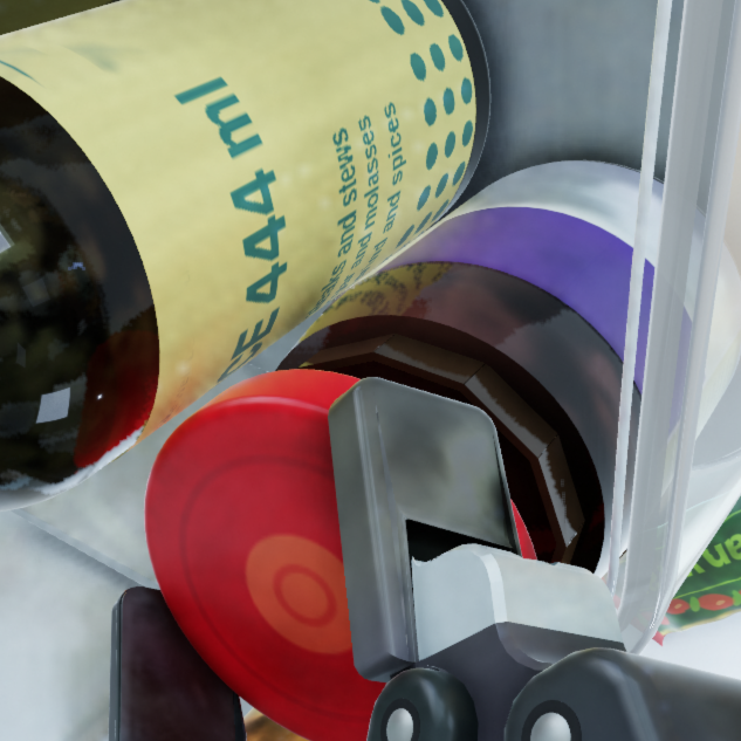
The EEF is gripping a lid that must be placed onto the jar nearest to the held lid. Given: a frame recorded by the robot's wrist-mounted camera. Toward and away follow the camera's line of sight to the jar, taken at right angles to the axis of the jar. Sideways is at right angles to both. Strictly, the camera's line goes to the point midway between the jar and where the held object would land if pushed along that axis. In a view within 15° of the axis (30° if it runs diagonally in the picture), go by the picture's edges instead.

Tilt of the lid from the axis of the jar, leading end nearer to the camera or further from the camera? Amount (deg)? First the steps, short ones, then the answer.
If it were straight, the lid would be seen about 48° from end-on
It's seen about 45° from end-on
Its tail end leans 48 - 45 = 3° nearer to the camera, so its leading end points further from the camera
=> 3° further
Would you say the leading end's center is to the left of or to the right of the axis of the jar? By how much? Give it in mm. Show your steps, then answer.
Leading end at (340, 558), jar at (391, 513)
Gap along the axis ≈ 15.4 mm
Pushed straight on, it lands at (388, 510)
Its miss has a component of 4.4 px to the left
Scale that way ≈ 6.05 px/mm
Offset = 4.4 / 6.05 = 0.7 mm
=> 0.7 mm left
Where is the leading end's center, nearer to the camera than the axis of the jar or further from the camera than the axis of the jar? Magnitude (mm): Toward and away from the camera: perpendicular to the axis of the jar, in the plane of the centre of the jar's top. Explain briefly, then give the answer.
Leading end at (340, 558), jar at (391, 513)
Gap along the axis ≈ 15.4 mm
Pushed straight on, it lands at (388, 510)
Its miss has a component of 0.2 px nearer to the camera
Scale that way ≈ 4.35 px/mm
Offset = 0.2 / 4.35 = 0.0 mm
=> 0.0 mm
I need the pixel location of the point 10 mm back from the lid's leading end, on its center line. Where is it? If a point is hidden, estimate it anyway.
(307, 592)
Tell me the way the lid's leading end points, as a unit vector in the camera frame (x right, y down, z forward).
[0.59, -0.48, 0.65]
